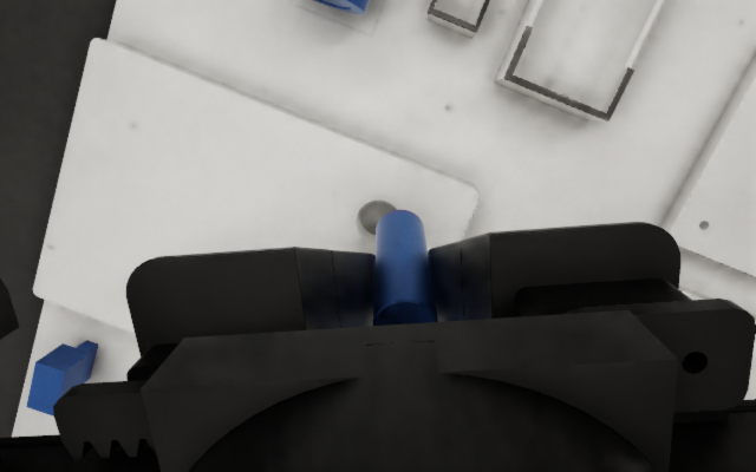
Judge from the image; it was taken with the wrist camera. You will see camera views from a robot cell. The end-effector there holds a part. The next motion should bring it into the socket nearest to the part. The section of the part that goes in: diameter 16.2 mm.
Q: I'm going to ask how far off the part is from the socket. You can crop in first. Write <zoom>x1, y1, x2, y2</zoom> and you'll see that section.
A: <zoom>320, 110, 560, 350</zoom>
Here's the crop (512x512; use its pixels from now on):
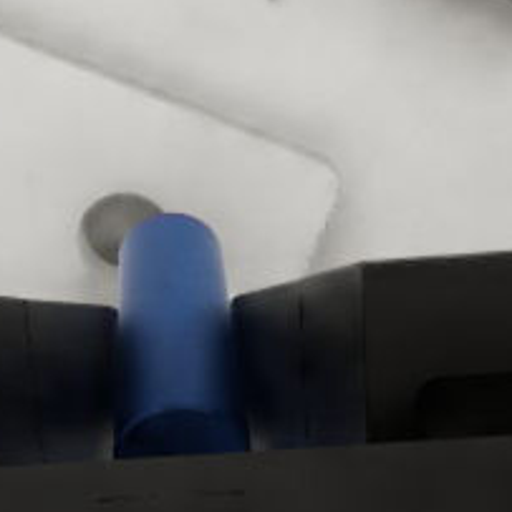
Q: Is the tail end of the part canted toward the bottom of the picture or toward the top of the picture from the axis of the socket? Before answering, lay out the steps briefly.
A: Leading end at (170, 257)
30 mm back along its center line: (173, 363)
If it were straight, that would be at (167, 309)
The difference has a component of 56.6 px toward the bottom of the picture
At about 7.31 px/mm, that's 56.6 / 7.31 = 7.7 mm
Its tail end leans asin(7.7 / 30) = 15° that way, so its leading end points toward the top of the picture
=> down
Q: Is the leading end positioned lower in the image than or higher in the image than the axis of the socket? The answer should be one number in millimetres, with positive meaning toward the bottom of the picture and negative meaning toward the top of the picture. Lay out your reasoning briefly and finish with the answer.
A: Leading end at (170, 257), socket at (124, 240)
Gap along the axis ≈ 21.4 mm
Pushed straight in, it lands at (172, 229)
Its miss has a component of 11.2 px toward the top of the picture
Scale that way ≈ 5.56 px/mm
Offset = 11.2 / 5.56 = 2.0 mm
=> -2.0
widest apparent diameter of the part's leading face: 103 px
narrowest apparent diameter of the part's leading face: 90 px
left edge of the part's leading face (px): (119, 257)
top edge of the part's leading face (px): (171, 210)
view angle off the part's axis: 28°
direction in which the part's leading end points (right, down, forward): [0.02, -0.48, 0.88]
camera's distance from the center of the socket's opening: 19.2 cm
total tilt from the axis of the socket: 15°
